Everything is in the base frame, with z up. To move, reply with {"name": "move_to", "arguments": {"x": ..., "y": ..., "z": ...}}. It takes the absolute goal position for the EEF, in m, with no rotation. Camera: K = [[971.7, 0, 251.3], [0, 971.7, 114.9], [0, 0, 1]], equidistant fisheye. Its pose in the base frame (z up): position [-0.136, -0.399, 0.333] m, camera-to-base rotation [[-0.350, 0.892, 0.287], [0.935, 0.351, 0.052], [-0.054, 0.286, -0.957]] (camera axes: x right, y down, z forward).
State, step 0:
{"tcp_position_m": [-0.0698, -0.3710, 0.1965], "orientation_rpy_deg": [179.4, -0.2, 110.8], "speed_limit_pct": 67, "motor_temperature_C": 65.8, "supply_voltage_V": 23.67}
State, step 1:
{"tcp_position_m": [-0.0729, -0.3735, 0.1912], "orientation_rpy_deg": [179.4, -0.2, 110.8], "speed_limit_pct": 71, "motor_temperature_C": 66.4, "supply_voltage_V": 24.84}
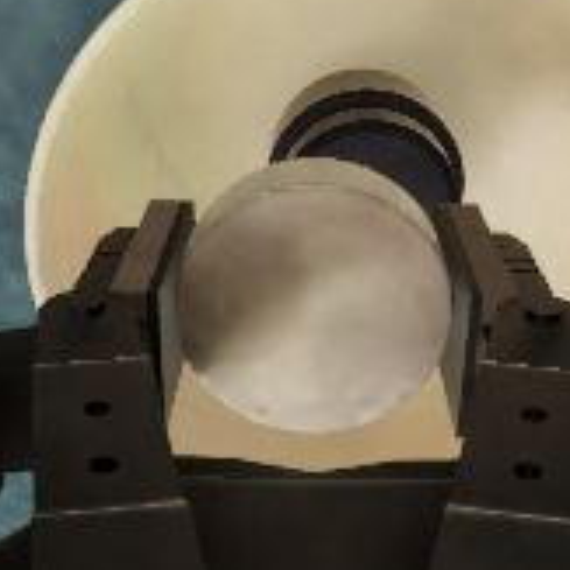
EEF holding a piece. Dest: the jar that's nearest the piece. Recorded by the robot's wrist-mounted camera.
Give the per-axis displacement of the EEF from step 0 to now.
[-0.0031, -0.0025, -0.0053]
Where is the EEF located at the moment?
[-0.0729, -0.3735, 0.1912]
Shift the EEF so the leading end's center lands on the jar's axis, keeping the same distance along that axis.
{"name": "move_to", "arguments": {"x": -0.0745, "y": -0.3627, "z": 0.1912}}
